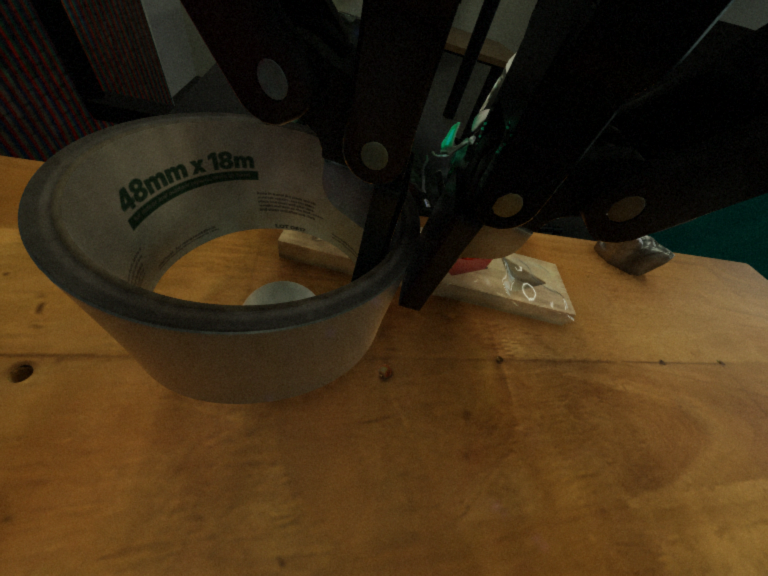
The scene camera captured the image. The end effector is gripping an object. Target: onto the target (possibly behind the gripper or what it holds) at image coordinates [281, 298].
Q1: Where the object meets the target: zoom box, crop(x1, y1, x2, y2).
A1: crop(10, 80, 440, 510)
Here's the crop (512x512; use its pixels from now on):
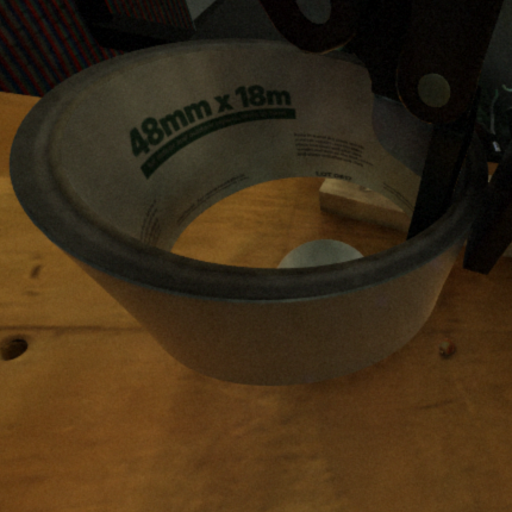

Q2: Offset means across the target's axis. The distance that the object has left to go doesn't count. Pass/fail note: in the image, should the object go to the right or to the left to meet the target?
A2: To the right

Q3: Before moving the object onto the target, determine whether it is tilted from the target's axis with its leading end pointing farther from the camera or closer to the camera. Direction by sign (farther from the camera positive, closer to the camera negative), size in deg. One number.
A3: 0

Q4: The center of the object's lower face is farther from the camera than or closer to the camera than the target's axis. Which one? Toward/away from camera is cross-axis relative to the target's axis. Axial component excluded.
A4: Closer
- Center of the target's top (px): [323, 259]
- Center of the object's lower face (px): [311, 250]
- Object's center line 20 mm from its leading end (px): [306, 209]
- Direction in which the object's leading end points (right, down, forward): [-0.24, 0.61, 0.75]
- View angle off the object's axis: 37°
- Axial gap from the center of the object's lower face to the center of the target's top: 9.5 mm
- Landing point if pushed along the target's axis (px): [312, 266]
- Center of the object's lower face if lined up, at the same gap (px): [322, 244]
